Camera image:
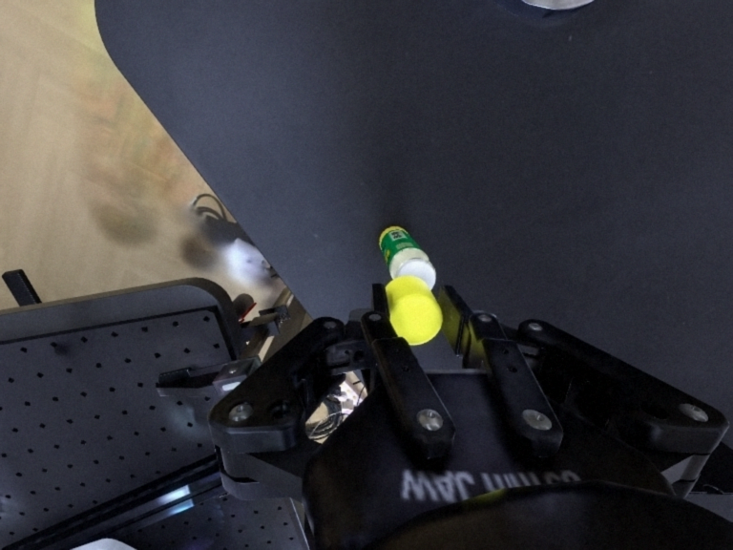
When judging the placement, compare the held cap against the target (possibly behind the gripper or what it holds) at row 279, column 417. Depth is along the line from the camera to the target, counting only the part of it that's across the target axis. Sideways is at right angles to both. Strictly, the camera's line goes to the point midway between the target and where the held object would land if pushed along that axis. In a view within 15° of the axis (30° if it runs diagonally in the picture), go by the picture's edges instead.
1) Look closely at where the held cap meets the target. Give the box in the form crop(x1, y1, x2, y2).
crop(340, 230, 450, 340)
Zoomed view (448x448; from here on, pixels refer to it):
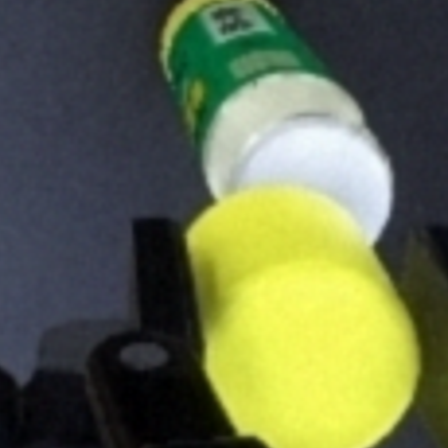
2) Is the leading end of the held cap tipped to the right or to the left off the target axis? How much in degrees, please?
1 degree right
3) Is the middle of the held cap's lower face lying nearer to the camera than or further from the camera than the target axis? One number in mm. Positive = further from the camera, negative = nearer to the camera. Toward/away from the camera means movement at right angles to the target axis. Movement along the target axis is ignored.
4.0
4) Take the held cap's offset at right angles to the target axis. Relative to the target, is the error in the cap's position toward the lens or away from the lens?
Away from the lens
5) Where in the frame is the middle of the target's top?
(315, 202)
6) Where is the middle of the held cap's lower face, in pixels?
(271, 279)
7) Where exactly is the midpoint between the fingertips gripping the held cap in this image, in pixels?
(287, 283)
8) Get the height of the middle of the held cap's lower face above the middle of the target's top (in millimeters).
10.0
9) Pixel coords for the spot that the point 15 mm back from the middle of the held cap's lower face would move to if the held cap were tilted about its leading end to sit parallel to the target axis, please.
(290, 323)
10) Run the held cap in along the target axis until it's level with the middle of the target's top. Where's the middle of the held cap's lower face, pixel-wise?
(261, 254)
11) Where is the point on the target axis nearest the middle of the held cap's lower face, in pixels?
(329, 225)
